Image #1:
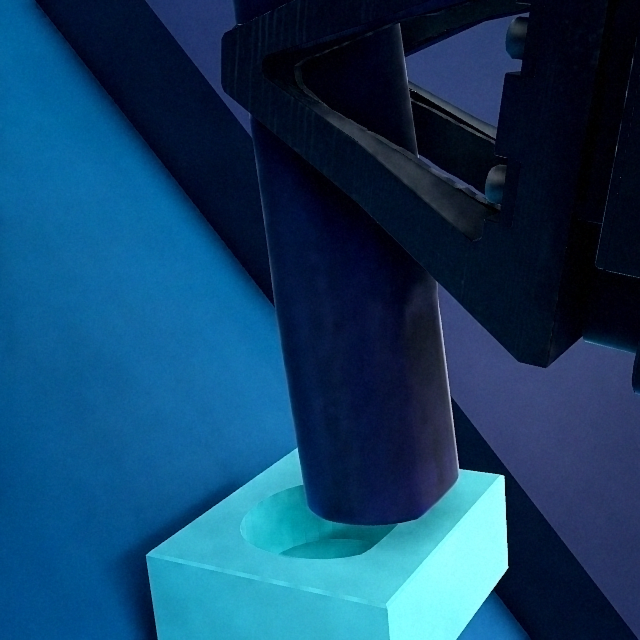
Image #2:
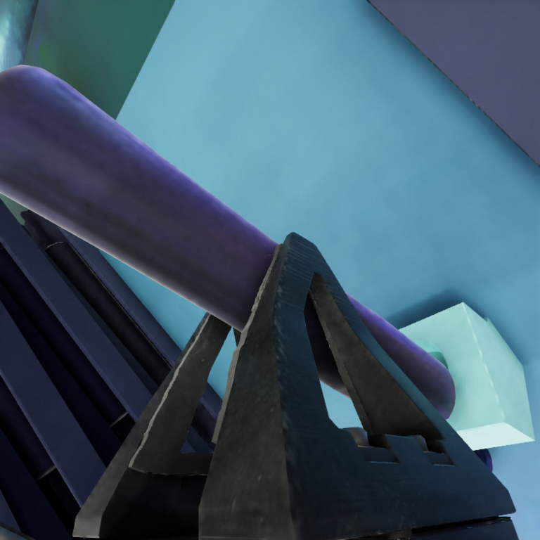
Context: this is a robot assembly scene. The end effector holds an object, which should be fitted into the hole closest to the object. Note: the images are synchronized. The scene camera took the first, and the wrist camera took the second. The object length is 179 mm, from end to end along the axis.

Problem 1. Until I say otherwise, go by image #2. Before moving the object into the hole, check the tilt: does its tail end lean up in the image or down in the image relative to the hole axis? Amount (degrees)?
up, 3°
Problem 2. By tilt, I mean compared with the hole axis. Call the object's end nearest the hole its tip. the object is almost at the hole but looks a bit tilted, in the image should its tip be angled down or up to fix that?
its tip should be angled up.
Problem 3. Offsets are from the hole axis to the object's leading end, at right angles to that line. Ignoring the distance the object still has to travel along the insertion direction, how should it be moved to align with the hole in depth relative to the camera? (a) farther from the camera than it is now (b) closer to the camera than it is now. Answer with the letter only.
a
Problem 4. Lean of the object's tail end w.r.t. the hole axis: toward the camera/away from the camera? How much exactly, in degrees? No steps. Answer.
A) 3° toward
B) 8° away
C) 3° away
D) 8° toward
C
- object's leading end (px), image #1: (384, 494)
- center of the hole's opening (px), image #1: (328, 516)
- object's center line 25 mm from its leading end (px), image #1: (369, 384)
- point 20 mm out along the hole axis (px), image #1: (320, 431)
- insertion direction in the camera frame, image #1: [0.09, 0.97, 0.25]
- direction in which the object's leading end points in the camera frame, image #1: [0.14, 0.97, 0.21]
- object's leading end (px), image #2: (420, 394)
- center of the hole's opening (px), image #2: (411, 377)
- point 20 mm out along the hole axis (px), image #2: (385, 362)
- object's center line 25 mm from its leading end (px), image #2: (385, 371)
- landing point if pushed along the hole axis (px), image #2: (426, 398)
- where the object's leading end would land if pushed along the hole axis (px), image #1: (386, 514)
